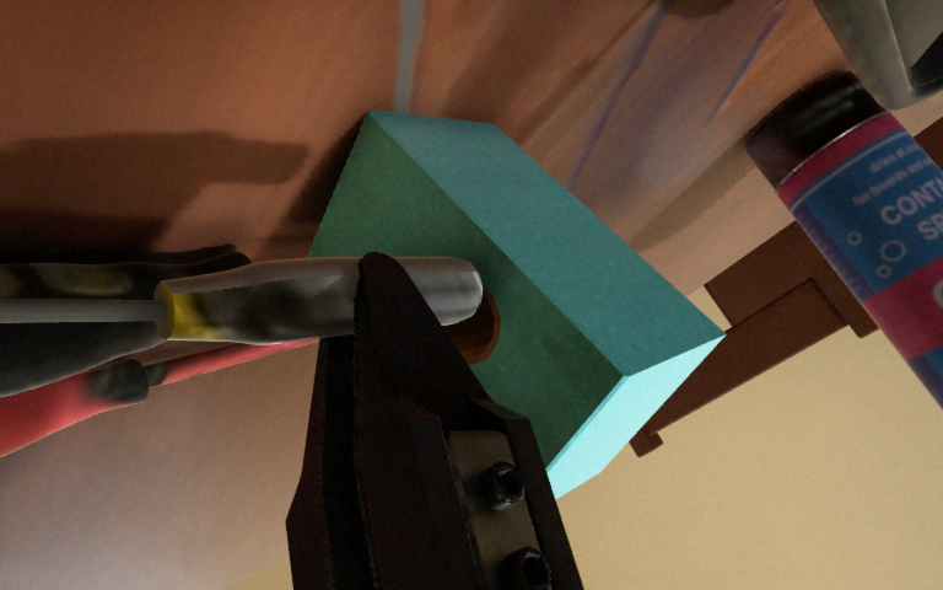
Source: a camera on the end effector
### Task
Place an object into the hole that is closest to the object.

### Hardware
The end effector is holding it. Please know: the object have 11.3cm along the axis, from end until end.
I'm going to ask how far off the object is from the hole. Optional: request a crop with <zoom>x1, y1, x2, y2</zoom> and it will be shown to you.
<zoom>270, 70, 630, 430</zoom>
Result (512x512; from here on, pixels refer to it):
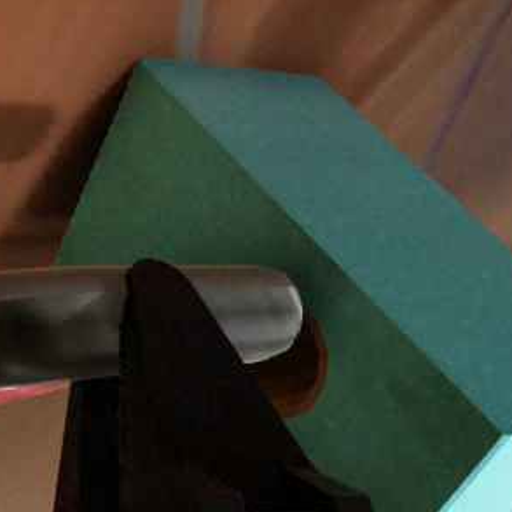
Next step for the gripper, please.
Tilt the object's rear end 5.1° down in the image and 2.9° towards the camera, pivoting on its leading end. Shift the object 5.8 mm down in the image and 6.3 mm away from the camera. Then guide it straight in.
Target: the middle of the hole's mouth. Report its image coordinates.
[278, 355]
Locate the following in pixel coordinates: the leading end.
[279, 312]
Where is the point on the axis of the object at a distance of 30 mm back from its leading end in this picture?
[87, 320]
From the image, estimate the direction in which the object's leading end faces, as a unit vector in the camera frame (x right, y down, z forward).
[0.71, -0.04, 0.71]
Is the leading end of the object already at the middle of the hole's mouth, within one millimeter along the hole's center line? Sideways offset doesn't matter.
No
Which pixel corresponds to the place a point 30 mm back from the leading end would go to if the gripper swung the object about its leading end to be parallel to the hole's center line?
[98, 342]
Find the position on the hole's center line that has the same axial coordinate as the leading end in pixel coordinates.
[254, 360]
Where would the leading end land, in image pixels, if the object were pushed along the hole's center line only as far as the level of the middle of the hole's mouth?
[303, 307]
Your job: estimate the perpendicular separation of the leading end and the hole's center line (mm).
8.6 mm
